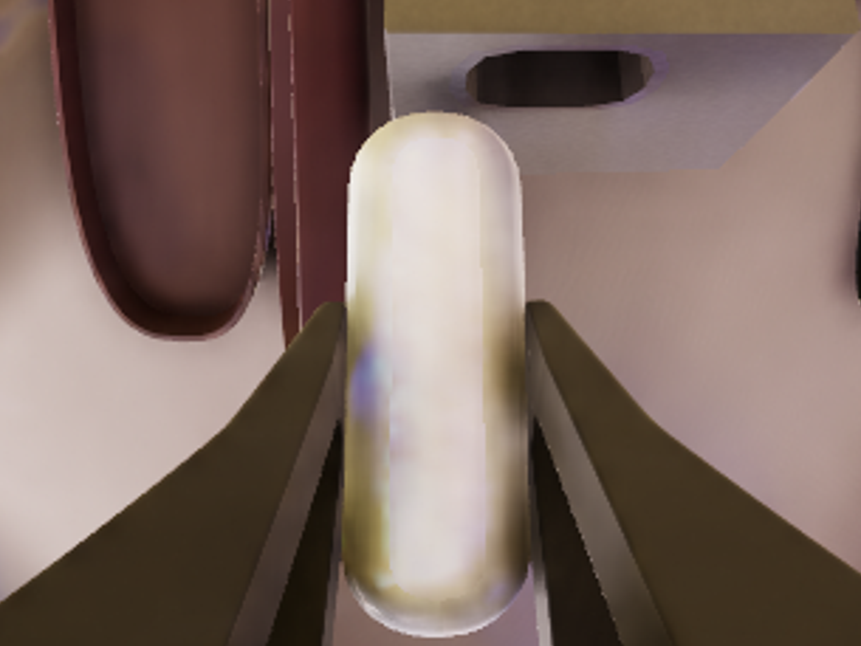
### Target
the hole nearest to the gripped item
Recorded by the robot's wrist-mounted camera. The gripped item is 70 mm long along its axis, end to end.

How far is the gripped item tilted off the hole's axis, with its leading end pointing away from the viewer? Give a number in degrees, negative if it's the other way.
2
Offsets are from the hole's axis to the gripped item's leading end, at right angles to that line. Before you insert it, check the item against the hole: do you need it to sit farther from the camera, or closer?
Closer
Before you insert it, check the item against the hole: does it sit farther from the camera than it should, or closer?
Farther
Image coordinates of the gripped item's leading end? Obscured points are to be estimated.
(433, 119)
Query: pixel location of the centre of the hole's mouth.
(559, 80)
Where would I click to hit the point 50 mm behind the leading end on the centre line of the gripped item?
(436, 482)
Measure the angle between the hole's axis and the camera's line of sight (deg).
67 deg
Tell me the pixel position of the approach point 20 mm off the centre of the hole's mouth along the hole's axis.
(568, 224)
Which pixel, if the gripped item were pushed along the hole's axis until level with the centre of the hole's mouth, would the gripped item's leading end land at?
(433, 100)
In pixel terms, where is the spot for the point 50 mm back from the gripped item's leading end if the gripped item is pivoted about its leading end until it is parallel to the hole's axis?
(434, 482)
